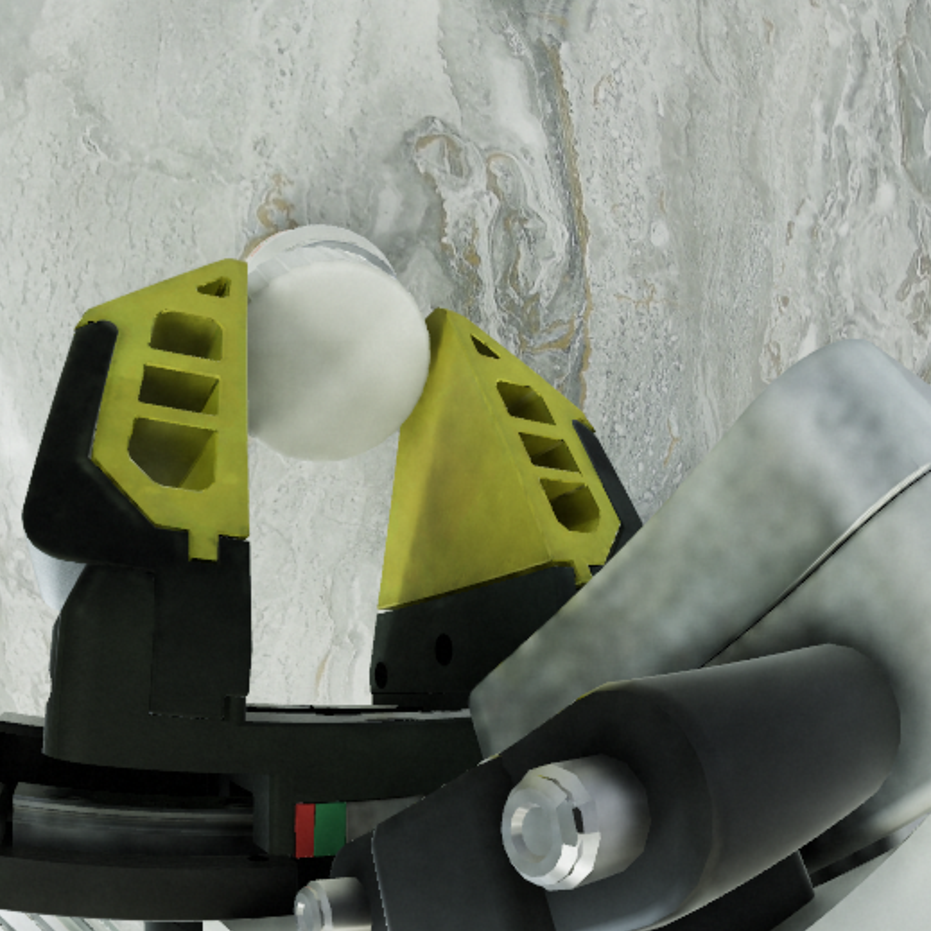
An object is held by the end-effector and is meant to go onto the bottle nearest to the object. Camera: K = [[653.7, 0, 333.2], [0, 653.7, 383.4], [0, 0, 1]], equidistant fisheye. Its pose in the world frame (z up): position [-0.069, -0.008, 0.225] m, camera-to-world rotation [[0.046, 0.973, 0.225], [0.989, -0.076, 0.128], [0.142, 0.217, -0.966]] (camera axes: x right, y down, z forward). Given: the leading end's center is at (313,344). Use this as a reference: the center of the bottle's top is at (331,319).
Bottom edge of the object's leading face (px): (310,435)
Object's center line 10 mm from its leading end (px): (325,358)
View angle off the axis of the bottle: 11°
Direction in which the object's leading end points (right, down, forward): [-0.27, -0.34, 0.90]
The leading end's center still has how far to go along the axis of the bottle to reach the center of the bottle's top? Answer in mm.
Hard to tell from nearly end-on: about 2 to 18 mm. A look from the side would help.
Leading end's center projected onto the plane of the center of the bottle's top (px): (307,336)
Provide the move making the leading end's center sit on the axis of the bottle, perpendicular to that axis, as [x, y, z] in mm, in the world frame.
[-3.6, 5.7, 0.0]
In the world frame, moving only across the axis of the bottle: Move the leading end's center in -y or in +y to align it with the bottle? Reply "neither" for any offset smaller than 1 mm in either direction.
+y
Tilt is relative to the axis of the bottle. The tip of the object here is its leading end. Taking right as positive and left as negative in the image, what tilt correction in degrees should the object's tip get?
7°
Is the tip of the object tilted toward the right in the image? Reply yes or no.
no
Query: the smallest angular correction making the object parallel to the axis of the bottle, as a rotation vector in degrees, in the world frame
[7, -8, 0]
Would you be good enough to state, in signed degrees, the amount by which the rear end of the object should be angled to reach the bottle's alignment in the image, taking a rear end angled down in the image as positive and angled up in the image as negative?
-7°
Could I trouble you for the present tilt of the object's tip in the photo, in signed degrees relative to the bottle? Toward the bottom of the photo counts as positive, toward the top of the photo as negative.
-7°
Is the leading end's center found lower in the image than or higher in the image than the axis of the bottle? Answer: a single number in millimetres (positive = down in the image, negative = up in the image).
3.9
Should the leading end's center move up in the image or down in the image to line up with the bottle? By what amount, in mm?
3.9 mm up
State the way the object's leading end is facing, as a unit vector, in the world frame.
[-0.13, -0.12, -0.98]
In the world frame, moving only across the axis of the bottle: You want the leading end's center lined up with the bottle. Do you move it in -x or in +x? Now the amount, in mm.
3.6 mm -x
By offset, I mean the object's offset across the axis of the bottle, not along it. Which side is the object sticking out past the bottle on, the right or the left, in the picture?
left
